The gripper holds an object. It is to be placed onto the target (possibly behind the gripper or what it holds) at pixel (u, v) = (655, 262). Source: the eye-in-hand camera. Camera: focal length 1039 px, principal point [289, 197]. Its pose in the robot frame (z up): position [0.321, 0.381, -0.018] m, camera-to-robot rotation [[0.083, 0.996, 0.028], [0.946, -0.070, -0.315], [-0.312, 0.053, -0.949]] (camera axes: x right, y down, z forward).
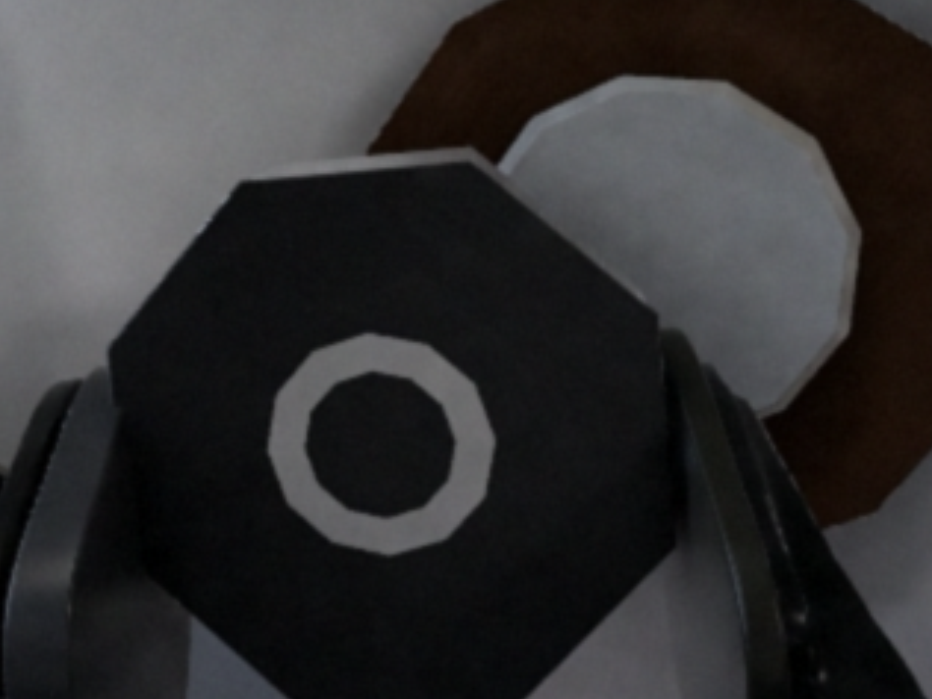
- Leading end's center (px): [397, 376]
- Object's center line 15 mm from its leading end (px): [388, 409]
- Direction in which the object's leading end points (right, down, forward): [0.17, -0.10, 0.98]

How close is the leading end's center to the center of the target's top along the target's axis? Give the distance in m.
Can't tell exactly from nearly end-on: roughly 0.0000 to 0.0140 m. A side view would settle it.

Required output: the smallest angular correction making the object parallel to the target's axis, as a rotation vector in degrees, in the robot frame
[8, -3, 0]

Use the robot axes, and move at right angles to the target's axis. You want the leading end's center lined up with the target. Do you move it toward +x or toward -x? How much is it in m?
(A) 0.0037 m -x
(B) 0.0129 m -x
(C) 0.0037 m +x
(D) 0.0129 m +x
B

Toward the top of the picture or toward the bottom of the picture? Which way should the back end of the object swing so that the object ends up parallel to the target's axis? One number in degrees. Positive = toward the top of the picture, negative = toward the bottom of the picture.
3

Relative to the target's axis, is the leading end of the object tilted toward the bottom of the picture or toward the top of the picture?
Up

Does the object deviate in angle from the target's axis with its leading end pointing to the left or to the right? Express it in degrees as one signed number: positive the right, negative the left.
-8

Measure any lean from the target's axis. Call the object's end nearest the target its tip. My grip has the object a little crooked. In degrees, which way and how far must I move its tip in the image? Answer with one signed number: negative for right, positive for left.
-8°

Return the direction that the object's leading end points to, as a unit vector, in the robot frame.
[-0.06, -0.14, -0.99]

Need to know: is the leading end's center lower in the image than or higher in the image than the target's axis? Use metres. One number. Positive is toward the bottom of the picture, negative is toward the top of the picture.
0.0158

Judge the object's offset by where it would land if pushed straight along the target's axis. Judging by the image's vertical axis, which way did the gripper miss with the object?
Down
